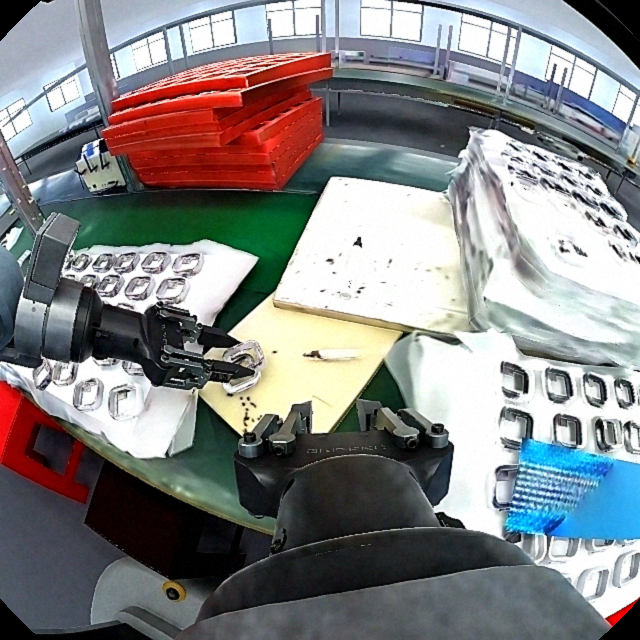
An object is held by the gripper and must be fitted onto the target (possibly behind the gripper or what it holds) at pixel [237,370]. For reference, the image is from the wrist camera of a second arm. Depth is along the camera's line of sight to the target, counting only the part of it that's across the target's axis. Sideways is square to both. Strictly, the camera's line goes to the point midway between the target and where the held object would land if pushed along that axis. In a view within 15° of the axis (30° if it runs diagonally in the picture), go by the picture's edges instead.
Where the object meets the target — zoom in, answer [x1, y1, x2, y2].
[190, 320, 310, 440]
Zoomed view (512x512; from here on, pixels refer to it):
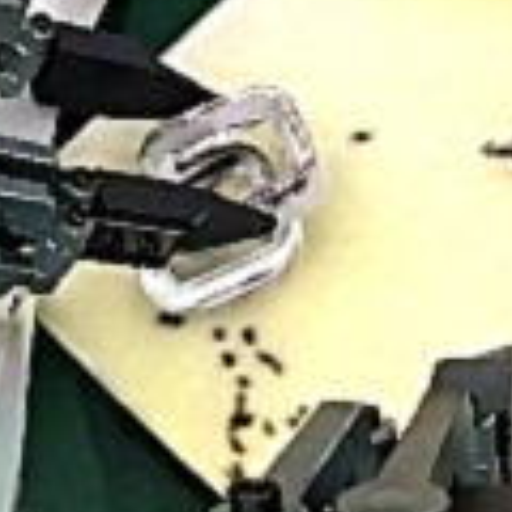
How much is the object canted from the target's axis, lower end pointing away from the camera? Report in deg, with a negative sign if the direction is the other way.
-7
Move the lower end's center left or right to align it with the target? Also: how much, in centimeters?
Left, 1.30 cm
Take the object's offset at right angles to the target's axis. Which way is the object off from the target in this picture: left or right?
right
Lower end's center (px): [235, 179]
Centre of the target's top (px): [204, 216]
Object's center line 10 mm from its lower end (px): [225, 159]
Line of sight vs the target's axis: 30°
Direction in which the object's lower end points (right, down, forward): [0.09, 0.66, 0.75]
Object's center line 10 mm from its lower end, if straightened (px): [226, 162]
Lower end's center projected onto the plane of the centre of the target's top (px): [243, 195]
